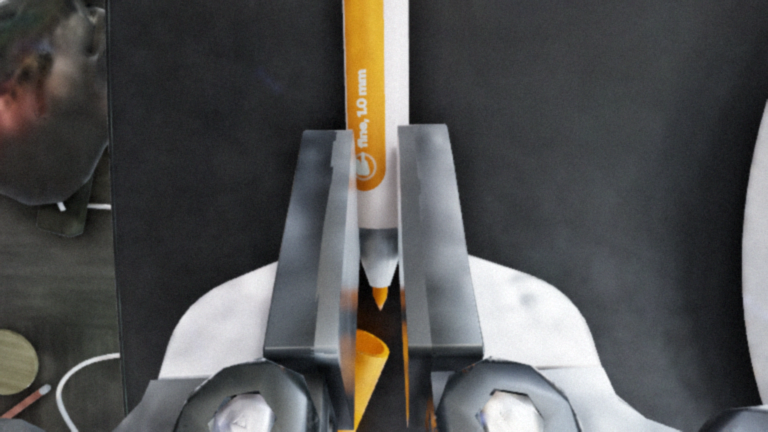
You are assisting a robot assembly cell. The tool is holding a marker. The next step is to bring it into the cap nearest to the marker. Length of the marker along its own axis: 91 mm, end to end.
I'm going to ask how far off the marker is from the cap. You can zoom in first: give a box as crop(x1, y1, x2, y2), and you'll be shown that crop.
crop(290, 130, 560, 400)
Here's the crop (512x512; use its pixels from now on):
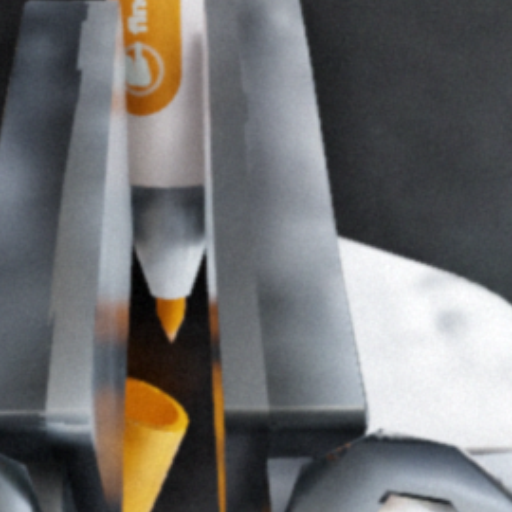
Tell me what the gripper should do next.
Swing the marker's rear end 22.6° right and 4.2° farther from the camera, pivoting on its leading end. Shift the marker 3.2 mm farther from the camera. Then slide it straight in.
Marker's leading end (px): (171, 343)
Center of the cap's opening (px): (140, 401)
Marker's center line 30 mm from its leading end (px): (165, 21)
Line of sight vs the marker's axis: 68.7°
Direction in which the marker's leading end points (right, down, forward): [0.02, 0.99, 0.17]
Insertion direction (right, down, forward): [-0.38, 0.92, 0.14]
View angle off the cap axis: 67.0°
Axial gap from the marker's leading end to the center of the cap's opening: 7.8 mm
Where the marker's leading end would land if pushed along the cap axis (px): (140, 416)
